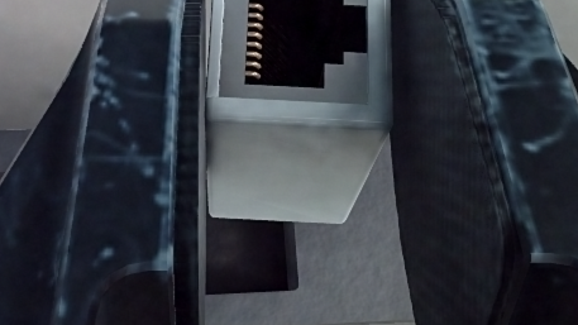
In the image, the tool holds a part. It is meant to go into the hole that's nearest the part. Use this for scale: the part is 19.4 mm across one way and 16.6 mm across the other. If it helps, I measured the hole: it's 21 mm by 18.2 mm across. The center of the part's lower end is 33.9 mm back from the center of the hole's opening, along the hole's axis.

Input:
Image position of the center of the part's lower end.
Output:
x=279, y=145

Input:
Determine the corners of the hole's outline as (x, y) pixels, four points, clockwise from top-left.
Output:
x=177, y=164, x=289, y=159, x=299, y=290, x=180, y=296

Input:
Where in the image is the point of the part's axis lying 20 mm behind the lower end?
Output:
x=290, y=85

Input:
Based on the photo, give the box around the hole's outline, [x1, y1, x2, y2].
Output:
[177, 159, 299, 296]

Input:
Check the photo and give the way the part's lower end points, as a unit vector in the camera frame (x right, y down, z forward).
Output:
[-0.02, 0.41, 0.91]

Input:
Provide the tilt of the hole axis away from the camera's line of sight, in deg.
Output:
14

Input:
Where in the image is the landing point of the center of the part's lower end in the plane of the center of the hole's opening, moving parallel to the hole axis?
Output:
x=266, y=216

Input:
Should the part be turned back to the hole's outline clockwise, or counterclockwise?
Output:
counterclockwise

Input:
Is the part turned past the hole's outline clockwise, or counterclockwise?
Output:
clockwise

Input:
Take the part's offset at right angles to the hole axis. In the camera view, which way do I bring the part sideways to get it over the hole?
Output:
To the left

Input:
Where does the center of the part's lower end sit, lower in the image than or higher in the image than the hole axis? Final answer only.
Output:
higher

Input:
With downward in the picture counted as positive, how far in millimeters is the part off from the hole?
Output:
-1.5 mm

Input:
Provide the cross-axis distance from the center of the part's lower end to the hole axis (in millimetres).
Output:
5.0
